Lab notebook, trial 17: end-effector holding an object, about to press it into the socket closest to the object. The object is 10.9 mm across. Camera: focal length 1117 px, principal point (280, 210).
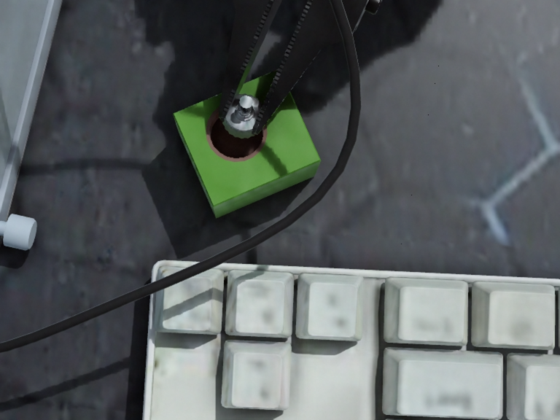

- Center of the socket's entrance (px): (236, 131)
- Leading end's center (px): (242, 119)
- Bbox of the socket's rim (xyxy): [209, 105, 263, 158]
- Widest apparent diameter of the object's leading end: 42 px
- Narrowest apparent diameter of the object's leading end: 39 px
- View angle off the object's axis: 21 deg
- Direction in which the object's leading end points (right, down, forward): [-0.10, 0.28, 0.95]
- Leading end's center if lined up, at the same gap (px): (236, 129)
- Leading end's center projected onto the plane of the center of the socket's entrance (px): (242, 122)
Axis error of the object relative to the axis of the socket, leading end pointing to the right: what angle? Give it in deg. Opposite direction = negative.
-4
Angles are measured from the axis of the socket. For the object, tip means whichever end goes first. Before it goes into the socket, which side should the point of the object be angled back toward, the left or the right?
It should be angled back toward the right.
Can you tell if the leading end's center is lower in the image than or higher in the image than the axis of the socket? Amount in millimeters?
Higher, 2.5 mm
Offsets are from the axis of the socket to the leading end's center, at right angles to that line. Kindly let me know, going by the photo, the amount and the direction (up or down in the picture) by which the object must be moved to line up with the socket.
Down, 2.5 mm
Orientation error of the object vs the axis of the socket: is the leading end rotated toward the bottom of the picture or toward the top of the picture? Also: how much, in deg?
Down, 10 deg
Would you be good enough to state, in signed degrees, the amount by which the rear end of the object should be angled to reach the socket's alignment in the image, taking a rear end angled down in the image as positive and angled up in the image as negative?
+10°
